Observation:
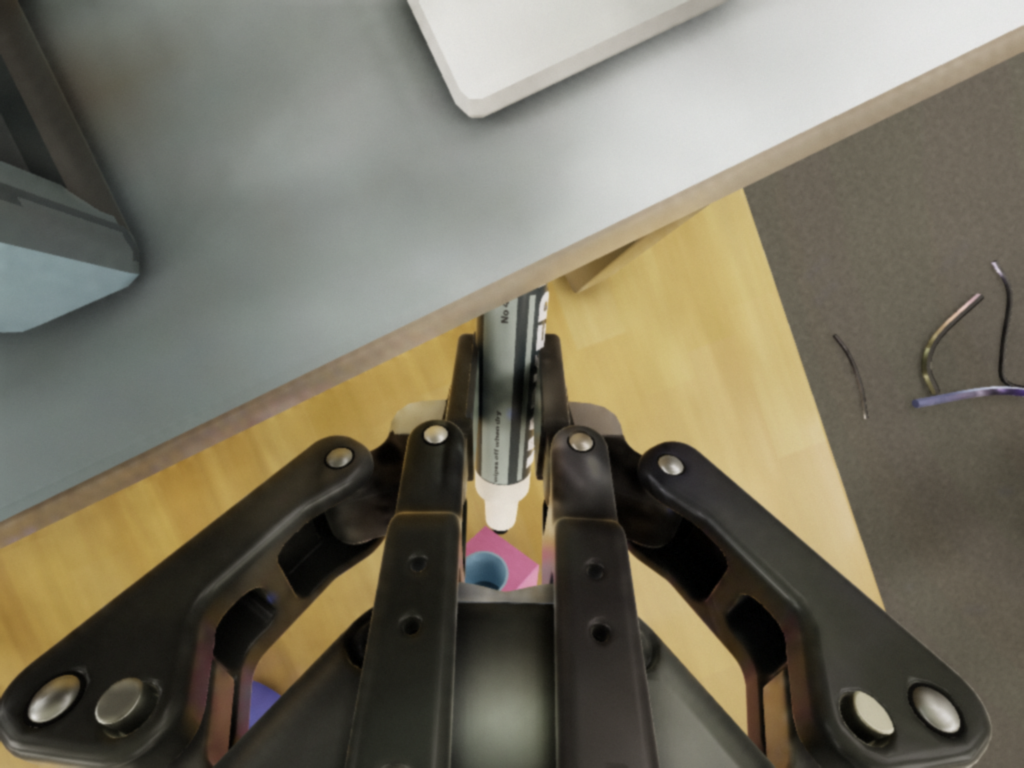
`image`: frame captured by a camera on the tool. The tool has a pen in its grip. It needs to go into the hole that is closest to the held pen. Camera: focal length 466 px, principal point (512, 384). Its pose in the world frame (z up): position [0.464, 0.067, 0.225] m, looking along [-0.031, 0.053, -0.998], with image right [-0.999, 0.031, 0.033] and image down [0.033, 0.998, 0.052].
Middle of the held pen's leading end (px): (500, 530)
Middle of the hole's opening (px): (483, 573)
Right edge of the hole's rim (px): (506, 573)
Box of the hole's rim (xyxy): [459, 553, 505, 594]
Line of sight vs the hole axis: 33 degrees
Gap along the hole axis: 0.0262 m
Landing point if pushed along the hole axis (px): (498, 573)
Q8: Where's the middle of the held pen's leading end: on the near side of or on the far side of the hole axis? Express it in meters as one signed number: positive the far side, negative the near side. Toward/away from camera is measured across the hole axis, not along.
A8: -0.0002
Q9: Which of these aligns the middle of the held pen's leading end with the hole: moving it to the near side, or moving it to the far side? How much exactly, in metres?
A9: 0.0002 m to the far side
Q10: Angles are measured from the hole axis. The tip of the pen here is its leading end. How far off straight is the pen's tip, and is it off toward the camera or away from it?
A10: 3°, toward the camera
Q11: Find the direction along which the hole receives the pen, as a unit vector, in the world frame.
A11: [0.05, 0.85, -0.53]
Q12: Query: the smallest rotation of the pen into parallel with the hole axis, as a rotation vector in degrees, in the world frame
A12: [-3, 0, 1]
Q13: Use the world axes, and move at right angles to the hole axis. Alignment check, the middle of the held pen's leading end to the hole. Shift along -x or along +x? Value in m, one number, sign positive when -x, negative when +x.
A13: -0.0061
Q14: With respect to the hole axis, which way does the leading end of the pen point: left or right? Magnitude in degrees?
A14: 1 degree left
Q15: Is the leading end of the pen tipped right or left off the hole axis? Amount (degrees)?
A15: 1 degree left
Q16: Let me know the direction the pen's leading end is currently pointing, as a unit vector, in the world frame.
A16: [0.06, 0.87, -0.49]
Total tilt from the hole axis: 3 degrees
